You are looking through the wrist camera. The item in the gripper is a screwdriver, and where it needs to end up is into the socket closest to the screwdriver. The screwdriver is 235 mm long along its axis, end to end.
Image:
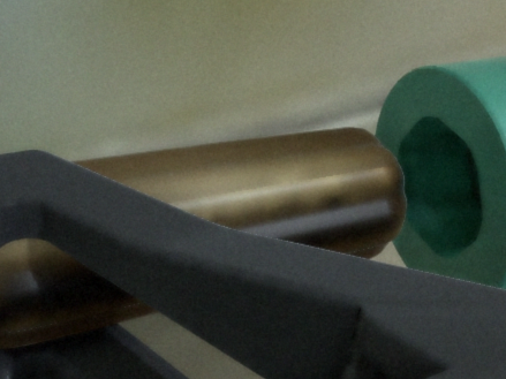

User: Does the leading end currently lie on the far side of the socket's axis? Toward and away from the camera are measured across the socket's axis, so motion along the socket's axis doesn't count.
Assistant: yes
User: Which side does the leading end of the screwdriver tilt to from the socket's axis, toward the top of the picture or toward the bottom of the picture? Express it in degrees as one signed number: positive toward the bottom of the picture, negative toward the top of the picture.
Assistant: 2
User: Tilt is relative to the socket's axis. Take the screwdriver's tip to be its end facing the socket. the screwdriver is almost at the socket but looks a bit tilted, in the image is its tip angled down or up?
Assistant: its tip is angled down.
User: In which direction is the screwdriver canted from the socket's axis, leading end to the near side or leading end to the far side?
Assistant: near side
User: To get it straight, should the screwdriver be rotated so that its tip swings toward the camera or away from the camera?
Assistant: Away from the camera
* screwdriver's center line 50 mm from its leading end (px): (86, 242)
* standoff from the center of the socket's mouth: 7 mm
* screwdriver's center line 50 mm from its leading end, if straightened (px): (89, 251)
